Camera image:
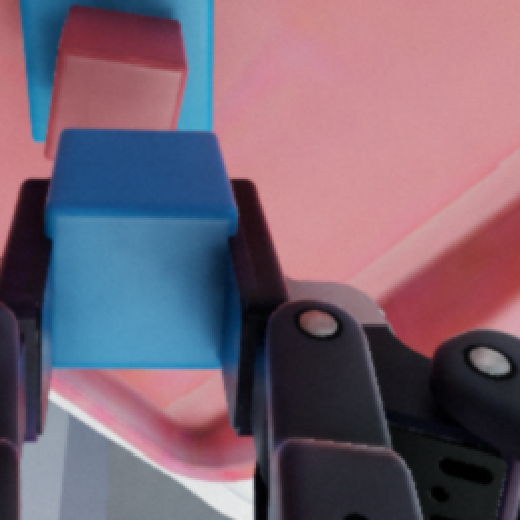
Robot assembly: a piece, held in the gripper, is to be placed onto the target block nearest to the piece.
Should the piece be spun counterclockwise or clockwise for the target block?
Clockwise
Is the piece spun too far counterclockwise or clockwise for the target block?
Counterclockwise
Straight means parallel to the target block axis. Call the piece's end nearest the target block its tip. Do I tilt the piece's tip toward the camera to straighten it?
Yes.
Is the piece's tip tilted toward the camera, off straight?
No.
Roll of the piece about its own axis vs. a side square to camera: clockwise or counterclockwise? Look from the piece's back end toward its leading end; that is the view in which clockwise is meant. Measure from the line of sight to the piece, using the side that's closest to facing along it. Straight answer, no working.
clockwise
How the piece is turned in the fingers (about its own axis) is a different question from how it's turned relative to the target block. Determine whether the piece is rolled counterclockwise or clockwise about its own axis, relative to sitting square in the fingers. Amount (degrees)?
clockwise, 1°
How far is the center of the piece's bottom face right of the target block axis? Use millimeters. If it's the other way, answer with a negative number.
5
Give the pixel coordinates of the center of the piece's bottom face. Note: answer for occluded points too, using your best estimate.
(136, 197)
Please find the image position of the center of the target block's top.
(114, 116)
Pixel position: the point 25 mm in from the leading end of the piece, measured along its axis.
(138, 277)
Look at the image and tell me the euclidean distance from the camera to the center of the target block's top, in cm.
17.1 cm
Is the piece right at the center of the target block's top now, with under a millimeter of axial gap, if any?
no
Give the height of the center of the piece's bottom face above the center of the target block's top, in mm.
29 mm
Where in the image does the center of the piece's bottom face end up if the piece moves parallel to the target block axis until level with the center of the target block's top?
(135, 122)
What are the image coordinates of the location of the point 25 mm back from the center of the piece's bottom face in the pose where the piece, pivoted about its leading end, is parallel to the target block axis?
(137, 289)
